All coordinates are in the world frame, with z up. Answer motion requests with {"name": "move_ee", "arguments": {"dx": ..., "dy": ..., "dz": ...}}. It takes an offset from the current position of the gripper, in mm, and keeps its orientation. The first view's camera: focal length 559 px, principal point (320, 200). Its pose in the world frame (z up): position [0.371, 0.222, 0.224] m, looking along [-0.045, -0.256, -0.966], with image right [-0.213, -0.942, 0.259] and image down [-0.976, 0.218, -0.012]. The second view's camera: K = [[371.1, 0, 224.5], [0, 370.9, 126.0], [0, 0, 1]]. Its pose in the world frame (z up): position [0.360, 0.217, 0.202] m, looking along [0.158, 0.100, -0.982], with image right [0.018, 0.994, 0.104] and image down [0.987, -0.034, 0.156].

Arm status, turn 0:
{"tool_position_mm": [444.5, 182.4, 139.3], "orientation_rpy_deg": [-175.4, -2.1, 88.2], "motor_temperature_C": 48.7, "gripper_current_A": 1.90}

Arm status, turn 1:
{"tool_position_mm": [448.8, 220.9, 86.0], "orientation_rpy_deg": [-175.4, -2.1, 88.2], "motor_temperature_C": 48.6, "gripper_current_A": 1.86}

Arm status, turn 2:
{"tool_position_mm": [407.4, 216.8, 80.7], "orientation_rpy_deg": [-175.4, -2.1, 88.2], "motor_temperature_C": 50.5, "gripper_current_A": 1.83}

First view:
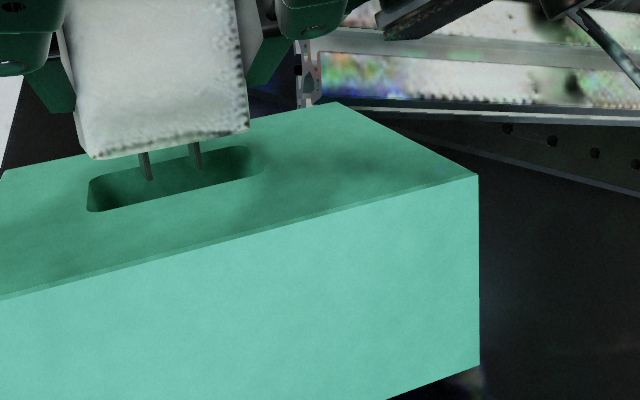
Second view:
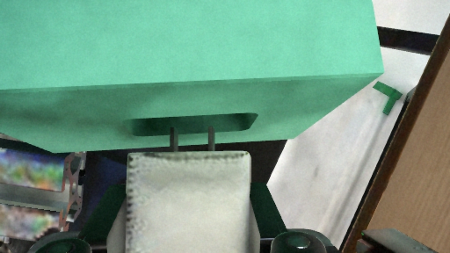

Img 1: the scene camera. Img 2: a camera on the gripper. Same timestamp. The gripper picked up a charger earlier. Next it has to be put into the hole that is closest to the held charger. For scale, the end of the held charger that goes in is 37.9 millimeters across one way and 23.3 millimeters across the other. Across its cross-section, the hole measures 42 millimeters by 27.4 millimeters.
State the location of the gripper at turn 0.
[444.5, 182.4, 139.3]

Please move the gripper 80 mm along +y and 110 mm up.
{"name": "move_ee", "arguments": {"dx": 0.0, "dy": 80.0, "dz": 110.0}}
